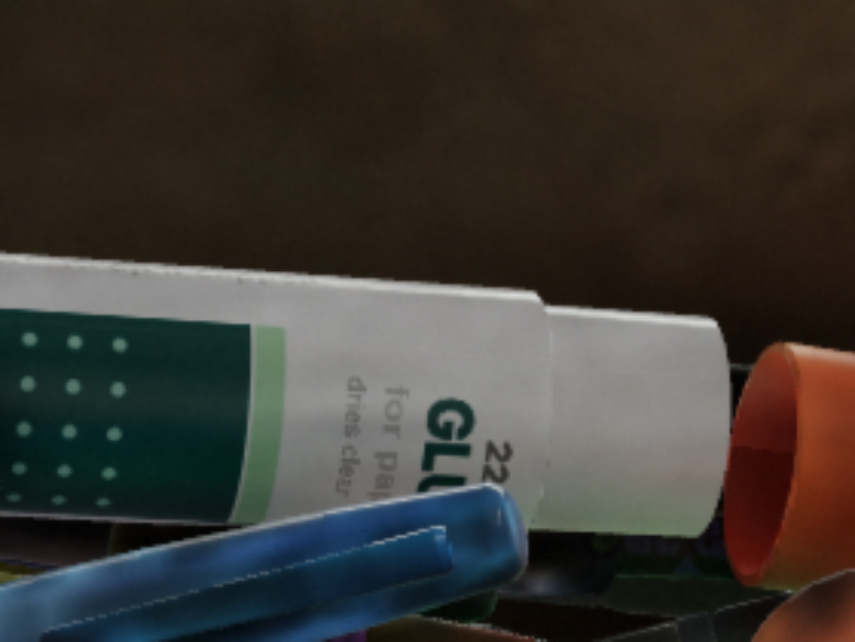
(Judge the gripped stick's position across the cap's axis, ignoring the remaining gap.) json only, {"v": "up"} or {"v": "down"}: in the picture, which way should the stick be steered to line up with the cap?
{"v": "down"}
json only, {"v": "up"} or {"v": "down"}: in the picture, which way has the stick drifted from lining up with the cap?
{"v": "up"}
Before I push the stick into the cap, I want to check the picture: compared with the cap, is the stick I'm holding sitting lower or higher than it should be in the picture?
higher
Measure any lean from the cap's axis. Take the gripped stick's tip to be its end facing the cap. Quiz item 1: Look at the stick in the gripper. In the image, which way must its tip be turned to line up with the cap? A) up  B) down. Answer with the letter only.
B
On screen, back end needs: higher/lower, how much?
Higher, 4°
